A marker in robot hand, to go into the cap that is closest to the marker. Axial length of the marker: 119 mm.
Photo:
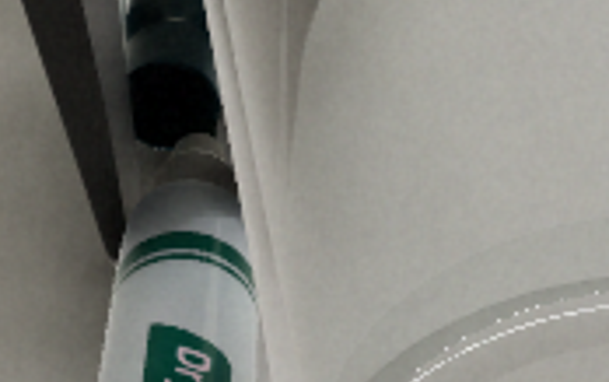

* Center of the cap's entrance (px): (167, 107)
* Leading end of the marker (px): (202, 128)
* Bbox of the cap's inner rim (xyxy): [120, 66, 214, 146]
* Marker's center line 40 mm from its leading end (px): (185, 308)
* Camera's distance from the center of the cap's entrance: 24.9 cm
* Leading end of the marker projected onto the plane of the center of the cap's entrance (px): (202, 119)

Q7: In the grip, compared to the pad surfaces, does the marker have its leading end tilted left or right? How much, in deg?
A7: Right, 0.7°

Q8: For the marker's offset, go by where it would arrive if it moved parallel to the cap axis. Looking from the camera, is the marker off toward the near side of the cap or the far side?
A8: Far side

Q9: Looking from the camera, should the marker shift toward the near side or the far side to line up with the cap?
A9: Near side

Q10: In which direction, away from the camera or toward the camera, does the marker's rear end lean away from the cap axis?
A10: Toward

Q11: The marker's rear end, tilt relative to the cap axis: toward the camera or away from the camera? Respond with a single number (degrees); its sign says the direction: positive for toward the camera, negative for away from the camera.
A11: 2.6

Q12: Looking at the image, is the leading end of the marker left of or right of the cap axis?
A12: Right
